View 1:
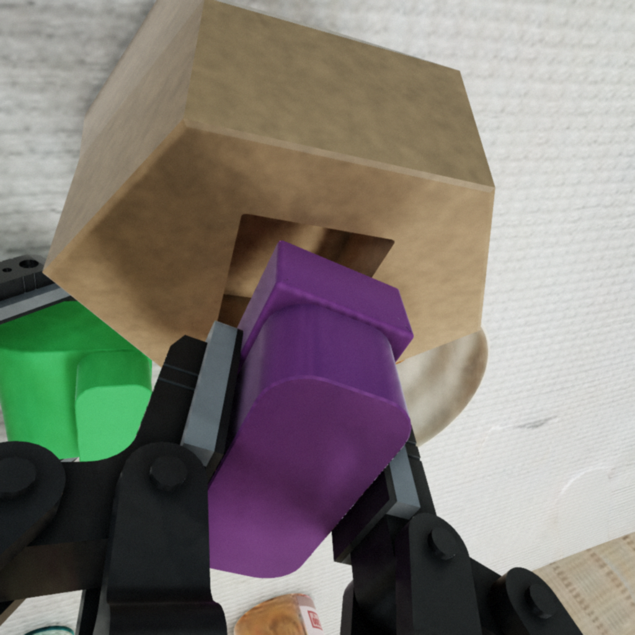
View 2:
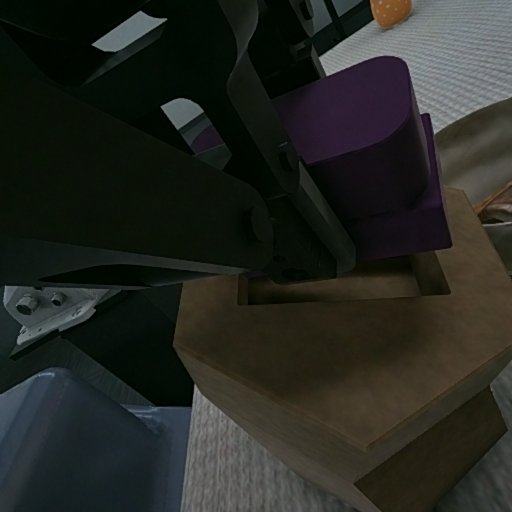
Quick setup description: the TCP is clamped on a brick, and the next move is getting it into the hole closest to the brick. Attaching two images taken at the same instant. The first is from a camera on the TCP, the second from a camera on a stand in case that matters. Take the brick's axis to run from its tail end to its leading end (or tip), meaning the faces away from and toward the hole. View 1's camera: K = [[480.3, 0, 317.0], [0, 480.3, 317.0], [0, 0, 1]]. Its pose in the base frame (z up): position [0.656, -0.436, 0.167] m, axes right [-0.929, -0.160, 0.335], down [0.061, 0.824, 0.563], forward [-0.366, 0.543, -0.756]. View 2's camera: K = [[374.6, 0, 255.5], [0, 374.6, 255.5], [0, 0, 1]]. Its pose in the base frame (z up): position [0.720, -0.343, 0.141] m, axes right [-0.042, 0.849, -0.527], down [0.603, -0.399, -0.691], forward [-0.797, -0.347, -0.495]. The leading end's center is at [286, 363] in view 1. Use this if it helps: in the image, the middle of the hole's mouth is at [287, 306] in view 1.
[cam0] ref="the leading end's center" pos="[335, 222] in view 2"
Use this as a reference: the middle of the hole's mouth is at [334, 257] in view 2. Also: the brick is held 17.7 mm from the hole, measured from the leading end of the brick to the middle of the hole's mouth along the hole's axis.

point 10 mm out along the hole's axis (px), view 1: [287, 338]
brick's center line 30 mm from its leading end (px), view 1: [283, 457]
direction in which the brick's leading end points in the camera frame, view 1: [-0.04, -0.57, 0.82]
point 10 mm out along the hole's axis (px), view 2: [336, 238]
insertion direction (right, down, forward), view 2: [0.11, 0.65, 0.75]
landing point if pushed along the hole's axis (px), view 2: [333, 258]
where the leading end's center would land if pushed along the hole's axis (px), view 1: [286, 305]

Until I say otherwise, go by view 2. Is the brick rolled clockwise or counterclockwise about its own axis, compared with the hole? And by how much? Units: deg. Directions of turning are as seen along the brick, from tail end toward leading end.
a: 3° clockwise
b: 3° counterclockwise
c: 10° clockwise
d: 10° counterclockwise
c

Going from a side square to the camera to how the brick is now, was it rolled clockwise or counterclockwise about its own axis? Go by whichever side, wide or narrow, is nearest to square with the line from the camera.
clockwise

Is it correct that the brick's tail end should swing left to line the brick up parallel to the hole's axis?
no

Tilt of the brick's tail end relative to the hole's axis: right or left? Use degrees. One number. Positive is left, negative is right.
+22

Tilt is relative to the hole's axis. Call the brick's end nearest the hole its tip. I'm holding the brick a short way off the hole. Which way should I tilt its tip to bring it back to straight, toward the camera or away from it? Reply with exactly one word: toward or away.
toward

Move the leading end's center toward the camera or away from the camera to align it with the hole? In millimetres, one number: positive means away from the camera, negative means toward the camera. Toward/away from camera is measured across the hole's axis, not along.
+0.4
